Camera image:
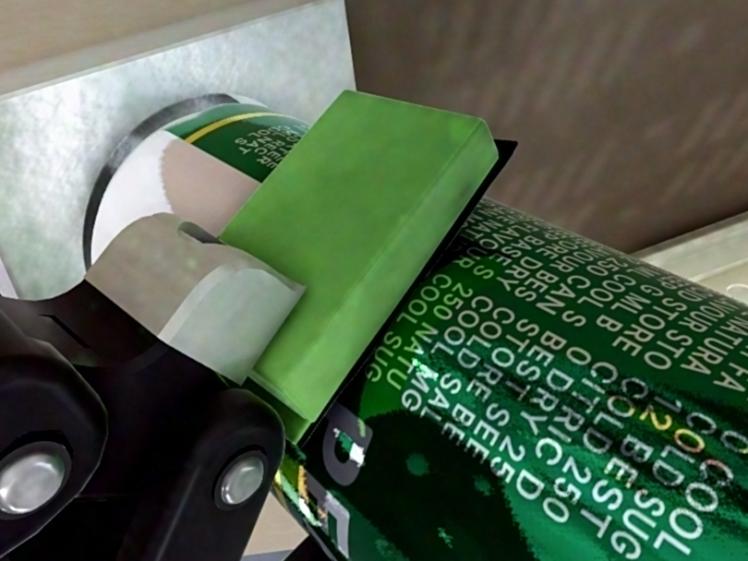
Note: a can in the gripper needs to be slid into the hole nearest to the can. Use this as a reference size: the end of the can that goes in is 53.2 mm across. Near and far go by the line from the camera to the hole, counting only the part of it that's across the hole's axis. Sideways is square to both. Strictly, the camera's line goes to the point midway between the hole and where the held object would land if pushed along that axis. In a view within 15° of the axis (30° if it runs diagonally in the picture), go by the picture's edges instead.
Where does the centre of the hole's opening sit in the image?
[213, 223]

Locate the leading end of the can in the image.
[209, 222]

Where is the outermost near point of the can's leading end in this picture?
[111, 173]

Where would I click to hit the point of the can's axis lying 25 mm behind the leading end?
[278, 269]

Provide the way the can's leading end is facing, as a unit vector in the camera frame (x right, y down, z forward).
[-0.66, -0.33, 0.67]

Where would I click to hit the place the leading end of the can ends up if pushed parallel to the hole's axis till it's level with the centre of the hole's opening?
[200, 217]

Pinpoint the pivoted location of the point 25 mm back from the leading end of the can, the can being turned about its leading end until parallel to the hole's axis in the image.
[284, 259]

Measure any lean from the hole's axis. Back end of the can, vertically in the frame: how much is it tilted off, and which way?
4.6°, down

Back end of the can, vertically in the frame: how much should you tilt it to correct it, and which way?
4.6°, up

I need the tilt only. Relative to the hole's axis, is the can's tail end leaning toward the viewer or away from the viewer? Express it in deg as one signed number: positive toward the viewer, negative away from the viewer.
0.2

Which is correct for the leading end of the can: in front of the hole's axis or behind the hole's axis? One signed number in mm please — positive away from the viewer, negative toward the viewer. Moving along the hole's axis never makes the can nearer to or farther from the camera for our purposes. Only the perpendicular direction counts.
-3.8

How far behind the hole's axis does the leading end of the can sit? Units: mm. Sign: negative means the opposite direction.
-3.8

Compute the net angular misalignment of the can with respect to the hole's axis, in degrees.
4.6
